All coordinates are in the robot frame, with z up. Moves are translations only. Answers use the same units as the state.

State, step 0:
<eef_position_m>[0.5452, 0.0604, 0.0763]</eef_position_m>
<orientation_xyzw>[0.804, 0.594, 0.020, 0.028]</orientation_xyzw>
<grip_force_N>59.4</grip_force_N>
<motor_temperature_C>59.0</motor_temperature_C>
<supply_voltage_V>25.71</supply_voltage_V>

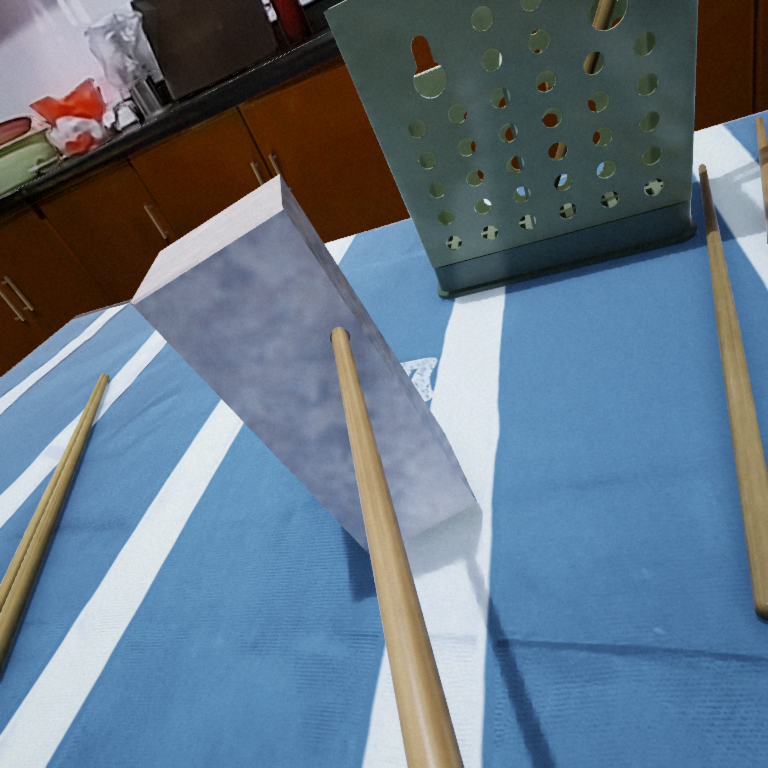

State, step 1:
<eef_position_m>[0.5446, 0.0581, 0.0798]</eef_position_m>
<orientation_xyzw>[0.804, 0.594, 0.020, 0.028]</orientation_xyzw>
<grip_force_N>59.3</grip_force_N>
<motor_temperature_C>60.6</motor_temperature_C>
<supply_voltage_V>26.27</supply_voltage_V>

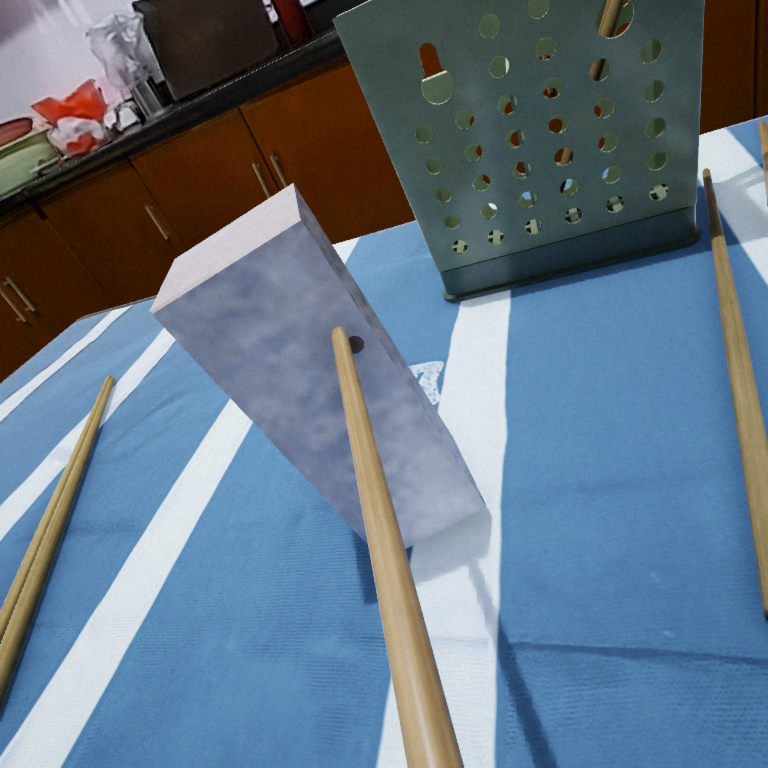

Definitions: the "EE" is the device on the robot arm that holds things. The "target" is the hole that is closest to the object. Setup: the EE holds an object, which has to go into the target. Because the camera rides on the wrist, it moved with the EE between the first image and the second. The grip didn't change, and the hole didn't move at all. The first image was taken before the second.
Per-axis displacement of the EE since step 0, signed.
[-0.0006, -0.0023, 0.0035]

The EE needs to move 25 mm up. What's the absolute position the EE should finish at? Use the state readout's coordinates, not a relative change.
[0.5446, 0.0581, 0.1048]

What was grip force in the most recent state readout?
59.3 N
